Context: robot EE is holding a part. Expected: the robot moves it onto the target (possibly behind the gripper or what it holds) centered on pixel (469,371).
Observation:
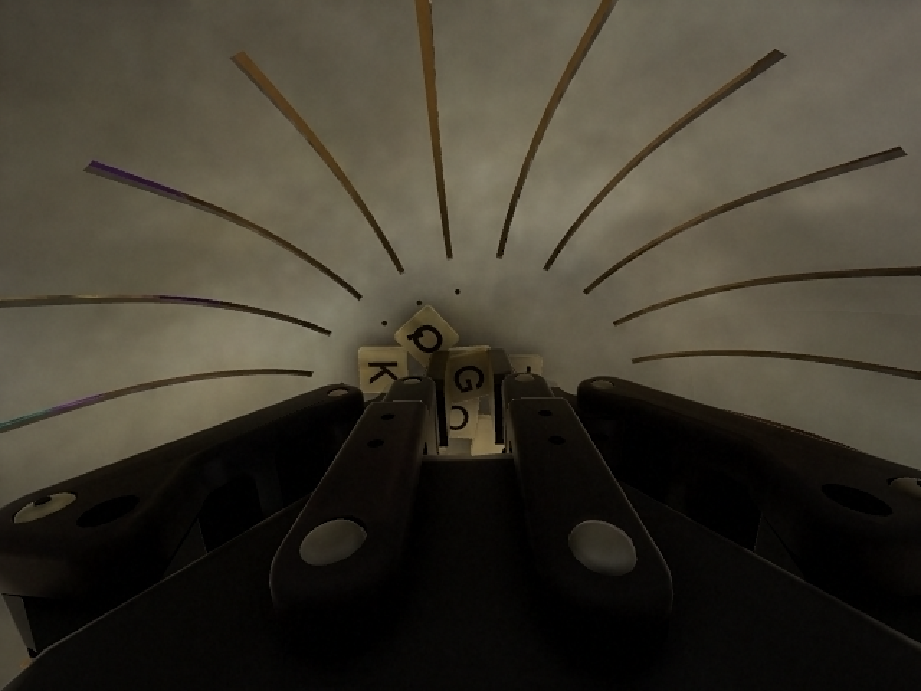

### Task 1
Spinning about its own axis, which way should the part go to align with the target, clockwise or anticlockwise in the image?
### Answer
It should go clockwise.
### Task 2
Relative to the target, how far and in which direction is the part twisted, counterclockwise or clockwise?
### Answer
It's twisted 12° counterclockwise.
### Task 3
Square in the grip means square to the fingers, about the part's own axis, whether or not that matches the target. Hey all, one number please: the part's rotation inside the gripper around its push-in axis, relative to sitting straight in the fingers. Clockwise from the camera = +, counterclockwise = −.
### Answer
-13°
